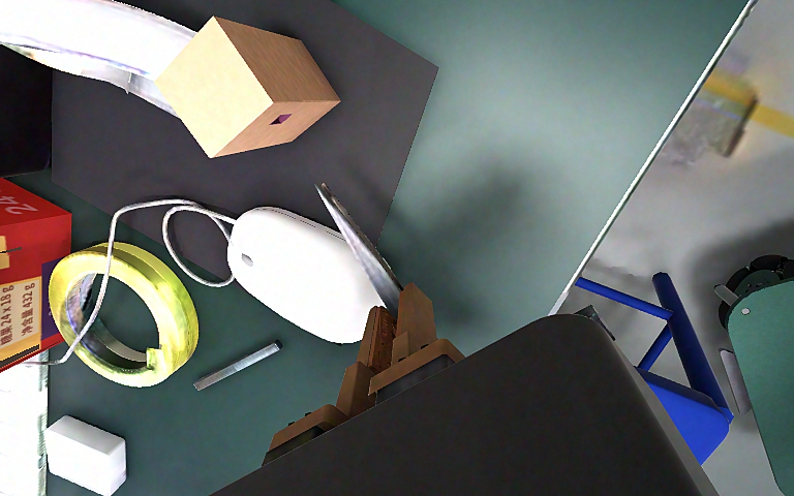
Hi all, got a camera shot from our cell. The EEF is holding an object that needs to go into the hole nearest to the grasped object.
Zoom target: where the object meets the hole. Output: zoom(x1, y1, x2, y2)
zoom(220, 60, 410, 250)
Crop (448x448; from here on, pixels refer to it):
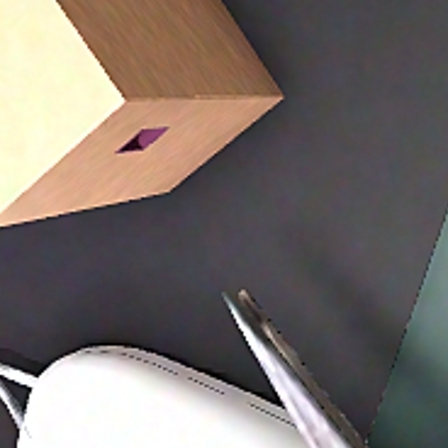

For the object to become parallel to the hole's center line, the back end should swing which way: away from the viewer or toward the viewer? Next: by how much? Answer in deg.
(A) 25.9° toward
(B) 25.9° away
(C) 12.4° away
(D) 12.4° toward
C

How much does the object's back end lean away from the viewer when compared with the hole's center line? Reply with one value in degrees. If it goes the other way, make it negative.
-12.4
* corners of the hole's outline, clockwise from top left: (118,151), (142,130), (167,128), (143,148)
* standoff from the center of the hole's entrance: 32.3 mm

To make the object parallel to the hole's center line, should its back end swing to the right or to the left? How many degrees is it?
right, 1.1°
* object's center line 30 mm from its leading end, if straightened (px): (325,422)

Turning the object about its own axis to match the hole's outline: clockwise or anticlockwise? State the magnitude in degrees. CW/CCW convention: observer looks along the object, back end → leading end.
Can't tell exactly from this view: somewhere between 17.0° clockwise and 14.0° anticlockwise. A closer look or another angle would help.
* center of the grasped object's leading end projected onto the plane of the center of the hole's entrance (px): (131,143)
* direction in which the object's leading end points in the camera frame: [-0.56, -0.83, 0.06]
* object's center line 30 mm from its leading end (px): (322,423)
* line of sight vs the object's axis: 73.2°

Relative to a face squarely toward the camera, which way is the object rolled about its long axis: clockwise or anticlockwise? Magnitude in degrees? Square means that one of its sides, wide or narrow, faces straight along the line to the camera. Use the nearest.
Can't tell exactly from this view: somewhere between 18.0° anticlockwise and 49.0° anticlockwise. A closer look or another angle would help.

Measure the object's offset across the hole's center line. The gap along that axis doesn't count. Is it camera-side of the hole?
Yes.
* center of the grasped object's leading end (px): (234,291)
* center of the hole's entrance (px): (143,140)
